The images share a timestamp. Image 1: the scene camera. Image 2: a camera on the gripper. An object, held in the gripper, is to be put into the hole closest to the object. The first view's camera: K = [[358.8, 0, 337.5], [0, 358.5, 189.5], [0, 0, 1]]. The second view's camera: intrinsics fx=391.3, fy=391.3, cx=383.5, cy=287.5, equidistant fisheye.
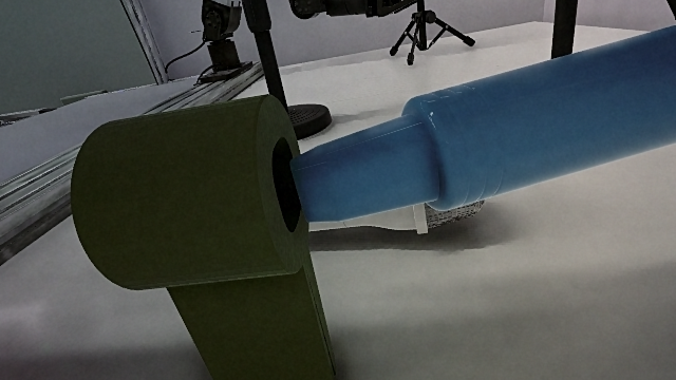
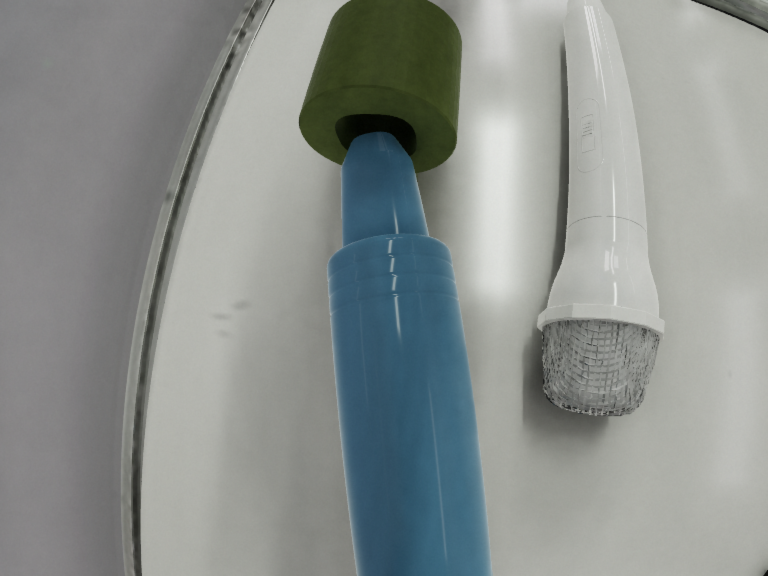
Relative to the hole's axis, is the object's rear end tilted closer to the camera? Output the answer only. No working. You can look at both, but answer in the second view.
yes

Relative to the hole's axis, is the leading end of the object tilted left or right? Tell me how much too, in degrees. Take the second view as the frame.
left, 13°

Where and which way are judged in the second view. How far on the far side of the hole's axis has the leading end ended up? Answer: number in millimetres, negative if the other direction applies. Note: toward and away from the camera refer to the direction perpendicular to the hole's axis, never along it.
3
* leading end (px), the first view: [297, 191]
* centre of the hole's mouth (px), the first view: [288, 183]
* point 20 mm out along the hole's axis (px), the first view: [362, 173]
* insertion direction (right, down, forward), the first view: [-0.98, 0.13, 0.12]
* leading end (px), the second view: [375, 148]
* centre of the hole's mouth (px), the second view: [376, 138]
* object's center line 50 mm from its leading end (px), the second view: [394, 312]
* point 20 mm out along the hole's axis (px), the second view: [365, 198]
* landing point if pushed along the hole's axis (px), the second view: [376, 142]
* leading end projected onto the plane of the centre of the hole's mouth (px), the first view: [289, 192]

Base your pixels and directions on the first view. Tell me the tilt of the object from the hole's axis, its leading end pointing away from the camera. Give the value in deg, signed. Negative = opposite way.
-12
